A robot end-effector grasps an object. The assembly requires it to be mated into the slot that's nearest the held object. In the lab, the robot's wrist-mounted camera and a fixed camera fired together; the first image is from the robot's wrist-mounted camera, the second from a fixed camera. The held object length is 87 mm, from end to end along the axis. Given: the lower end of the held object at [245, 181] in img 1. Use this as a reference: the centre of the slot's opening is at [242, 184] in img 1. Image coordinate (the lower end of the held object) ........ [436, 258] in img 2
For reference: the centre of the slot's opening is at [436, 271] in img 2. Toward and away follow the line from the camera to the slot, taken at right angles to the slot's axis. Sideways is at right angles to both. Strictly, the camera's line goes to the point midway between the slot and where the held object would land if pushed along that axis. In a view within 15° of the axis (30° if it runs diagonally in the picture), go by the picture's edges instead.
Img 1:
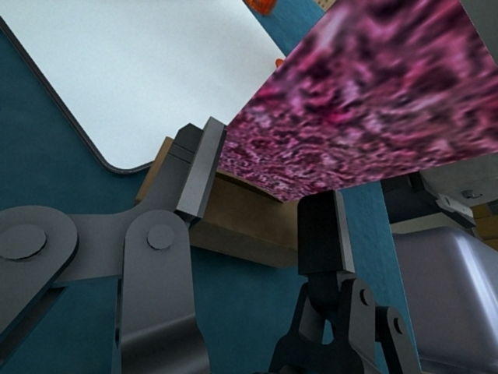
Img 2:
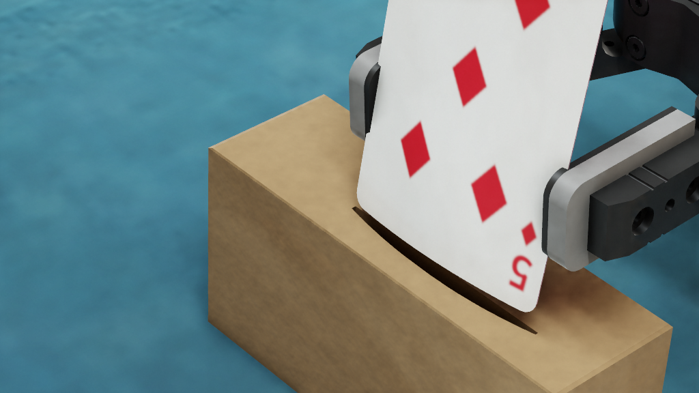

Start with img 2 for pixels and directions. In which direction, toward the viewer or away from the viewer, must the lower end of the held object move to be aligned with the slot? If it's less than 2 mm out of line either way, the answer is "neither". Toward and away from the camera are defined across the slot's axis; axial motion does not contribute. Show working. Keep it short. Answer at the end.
Img 2: leading end at [436, 258], slot at [436, 271]
Img 1: leading end at [245, 181], slot at [242, 184]
Let g be the gap along the axis, d the offset away from img 2's camera, and s the offset to the right in img 2
s ≈ -0.2 mm
In img 2 it looks 2.7 mm out along the axis: 0.78 g + 0.62 d = 2.7
In img 1 it looks 0.1 mm across the axis (down is positive): 0.97 d - 0.25 s = 0.1
Solving: g = 3.4 mm, d = 0.1 mm
Answer: neither
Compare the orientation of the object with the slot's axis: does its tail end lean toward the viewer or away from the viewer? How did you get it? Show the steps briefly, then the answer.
If it were straight, the object would be seen about 52° from end-on
It's seen about 62° from end-on
Its tail end leans 62 - 52 = 10° away from the viewer, so its leading end points toward the viewer
Answer: away
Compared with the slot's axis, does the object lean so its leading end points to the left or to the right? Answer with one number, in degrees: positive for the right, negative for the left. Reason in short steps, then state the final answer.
Leading end at [436, 258]
50 mm back along its center line: [479, 47]
If it were straight, that would be at [453, 63]
The difference has a component of 25.4 px to the right
At about 4.94 px/mm, that's 25.4 / 4.94 = 5.1 mm
Its tail end leans asin(5.1 / 50) = 6° that way, so its leading end points to the left
Answer: -6
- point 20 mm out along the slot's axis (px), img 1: [262, 167]
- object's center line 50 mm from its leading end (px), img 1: [319, 146]
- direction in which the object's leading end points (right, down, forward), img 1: [-0.49, 0.20, 0.85]
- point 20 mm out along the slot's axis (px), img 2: [443, 197]
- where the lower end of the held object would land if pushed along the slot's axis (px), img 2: [435, 270]
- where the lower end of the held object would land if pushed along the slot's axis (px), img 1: [242, 184]
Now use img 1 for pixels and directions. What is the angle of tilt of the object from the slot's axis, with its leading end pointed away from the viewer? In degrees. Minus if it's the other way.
8
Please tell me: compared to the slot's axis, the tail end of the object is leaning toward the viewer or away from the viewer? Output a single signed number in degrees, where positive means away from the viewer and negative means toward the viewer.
-8
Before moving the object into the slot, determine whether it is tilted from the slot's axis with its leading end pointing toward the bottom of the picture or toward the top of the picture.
up
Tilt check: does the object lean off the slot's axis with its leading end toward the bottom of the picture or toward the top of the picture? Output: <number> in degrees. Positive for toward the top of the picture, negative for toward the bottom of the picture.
8
